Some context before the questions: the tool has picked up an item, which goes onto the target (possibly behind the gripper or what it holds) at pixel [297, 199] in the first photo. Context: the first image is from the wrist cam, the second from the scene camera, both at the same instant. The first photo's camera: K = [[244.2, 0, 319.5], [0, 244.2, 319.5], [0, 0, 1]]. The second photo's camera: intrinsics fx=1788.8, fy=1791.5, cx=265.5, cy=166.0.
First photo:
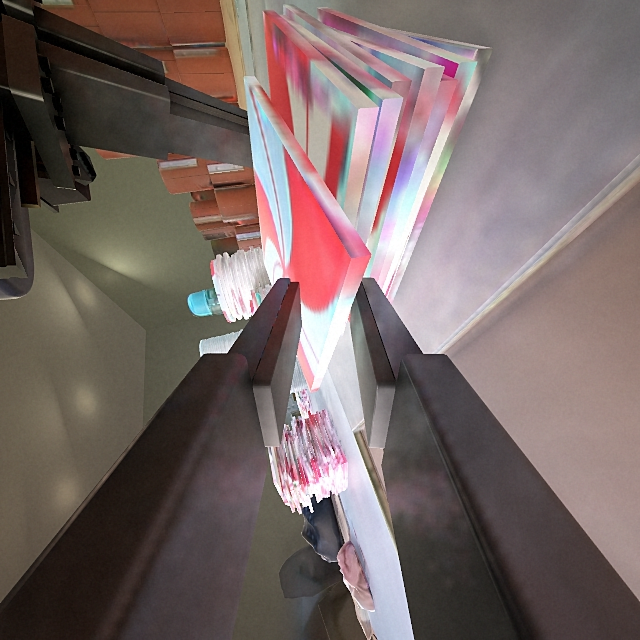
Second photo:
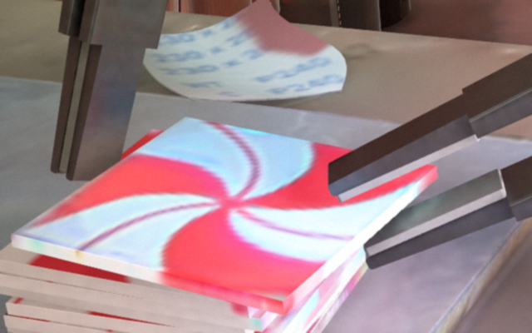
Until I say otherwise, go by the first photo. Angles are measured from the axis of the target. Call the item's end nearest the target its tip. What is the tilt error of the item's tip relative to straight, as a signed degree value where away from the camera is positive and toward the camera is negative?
+4°
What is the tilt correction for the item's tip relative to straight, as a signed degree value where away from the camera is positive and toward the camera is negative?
-4°
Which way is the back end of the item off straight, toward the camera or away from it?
Toward the camera, by 4°.
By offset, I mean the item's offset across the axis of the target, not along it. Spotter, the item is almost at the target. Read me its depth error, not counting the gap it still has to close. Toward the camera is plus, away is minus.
+10 mm
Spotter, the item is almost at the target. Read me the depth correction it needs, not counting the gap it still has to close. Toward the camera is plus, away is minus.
-10 mm
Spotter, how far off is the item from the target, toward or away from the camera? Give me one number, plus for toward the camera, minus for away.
+10 mm
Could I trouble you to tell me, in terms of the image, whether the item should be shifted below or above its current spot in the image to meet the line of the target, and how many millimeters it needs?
Above, 26 mm
